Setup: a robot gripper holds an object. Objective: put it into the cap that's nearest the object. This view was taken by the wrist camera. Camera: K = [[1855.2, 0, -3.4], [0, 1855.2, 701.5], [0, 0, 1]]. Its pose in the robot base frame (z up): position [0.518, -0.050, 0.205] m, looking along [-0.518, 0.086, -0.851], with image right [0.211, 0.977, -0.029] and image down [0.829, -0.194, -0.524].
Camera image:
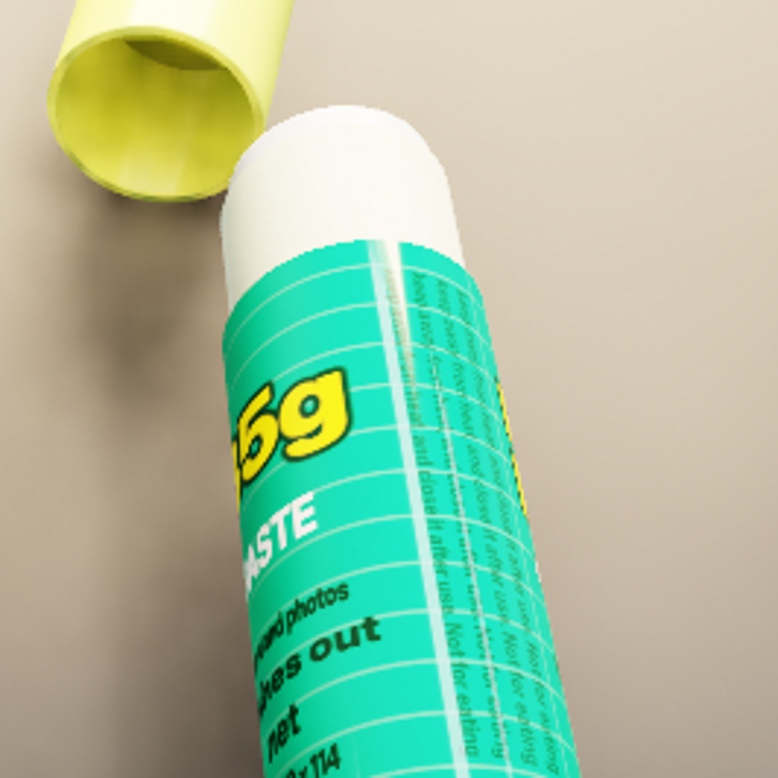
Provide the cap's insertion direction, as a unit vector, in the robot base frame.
[-0.90, 0.43, 0.00]

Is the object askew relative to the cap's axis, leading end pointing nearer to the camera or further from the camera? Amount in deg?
Further, 2°

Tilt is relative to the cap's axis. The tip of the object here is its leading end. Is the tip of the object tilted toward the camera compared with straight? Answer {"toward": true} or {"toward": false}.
{"toward": false}

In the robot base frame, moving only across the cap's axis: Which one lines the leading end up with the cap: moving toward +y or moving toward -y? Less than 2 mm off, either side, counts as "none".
-y

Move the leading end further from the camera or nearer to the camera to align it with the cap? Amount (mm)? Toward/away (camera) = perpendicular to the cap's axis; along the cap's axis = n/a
Further, 17.8 mm

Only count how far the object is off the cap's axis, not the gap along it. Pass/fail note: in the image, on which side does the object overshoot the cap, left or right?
Right

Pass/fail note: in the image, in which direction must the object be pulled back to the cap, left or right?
Left

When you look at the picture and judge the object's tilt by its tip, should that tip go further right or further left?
The tip should go further right.

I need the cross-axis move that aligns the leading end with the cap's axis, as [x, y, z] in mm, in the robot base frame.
[-11.2, -23.2, -15.1]

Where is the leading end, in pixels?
(329, 185)

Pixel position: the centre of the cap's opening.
(153, 119)

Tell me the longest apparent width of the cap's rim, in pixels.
202 px

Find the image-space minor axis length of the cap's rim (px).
156 px

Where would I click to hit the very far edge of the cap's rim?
(139, 194)

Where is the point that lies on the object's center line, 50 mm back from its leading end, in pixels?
(378, 511)

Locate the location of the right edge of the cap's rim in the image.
(253, 142)

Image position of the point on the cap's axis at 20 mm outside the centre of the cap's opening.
(124, 222)

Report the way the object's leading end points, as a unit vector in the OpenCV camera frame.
[-0.01, -0.84, 0.54]

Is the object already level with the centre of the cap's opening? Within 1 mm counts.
No

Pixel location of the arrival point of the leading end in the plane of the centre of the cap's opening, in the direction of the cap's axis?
(357, 54)

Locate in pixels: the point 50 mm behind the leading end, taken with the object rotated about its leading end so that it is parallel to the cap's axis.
(262, 507)
